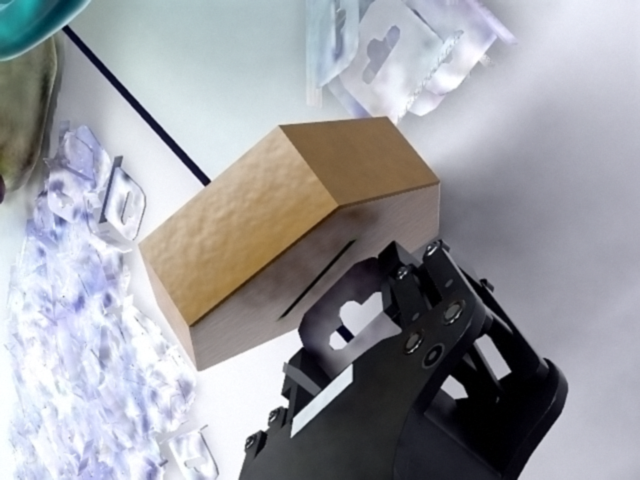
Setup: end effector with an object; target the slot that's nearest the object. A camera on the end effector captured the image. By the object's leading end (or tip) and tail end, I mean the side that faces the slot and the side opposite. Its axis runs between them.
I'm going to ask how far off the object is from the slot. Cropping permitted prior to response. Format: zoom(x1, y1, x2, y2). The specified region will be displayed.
zoom(210, 170, 410, 370)
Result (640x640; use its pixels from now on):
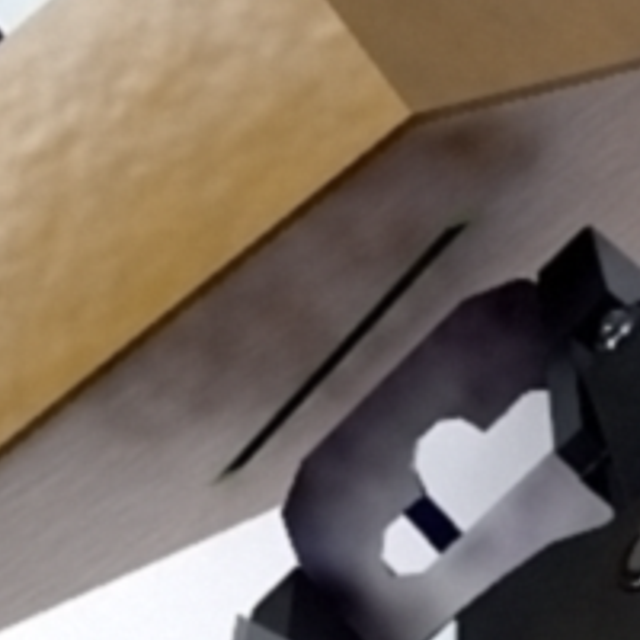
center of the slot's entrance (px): (337, 356)
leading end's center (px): (383, 380)
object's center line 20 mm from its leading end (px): (517, 533)
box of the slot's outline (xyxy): [218, 221, 470, 476]
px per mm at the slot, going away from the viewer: 2.5
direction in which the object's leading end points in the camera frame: [-0.65, -0.72, 0.23]
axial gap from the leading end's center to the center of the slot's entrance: 3 mm
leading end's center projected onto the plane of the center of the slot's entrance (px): (367, 357)
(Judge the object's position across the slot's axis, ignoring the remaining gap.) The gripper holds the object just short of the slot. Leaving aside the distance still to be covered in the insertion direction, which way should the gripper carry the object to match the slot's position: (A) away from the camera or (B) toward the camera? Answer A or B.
B
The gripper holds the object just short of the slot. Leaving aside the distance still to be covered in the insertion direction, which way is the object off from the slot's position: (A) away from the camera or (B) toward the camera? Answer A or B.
A
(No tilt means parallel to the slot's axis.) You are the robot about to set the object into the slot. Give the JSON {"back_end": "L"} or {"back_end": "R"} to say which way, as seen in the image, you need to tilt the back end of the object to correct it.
{"back_end": "L"}
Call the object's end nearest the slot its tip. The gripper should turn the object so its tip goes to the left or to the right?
So the tip goes to the right.
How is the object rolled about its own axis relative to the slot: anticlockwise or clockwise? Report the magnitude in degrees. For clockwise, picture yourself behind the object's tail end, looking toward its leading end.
clockwise, 20 degrees
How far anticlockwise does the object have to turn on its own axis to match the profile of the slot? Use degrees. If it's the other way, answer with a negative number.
20
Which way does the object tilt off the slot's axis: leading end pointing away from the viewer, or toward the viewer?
toward
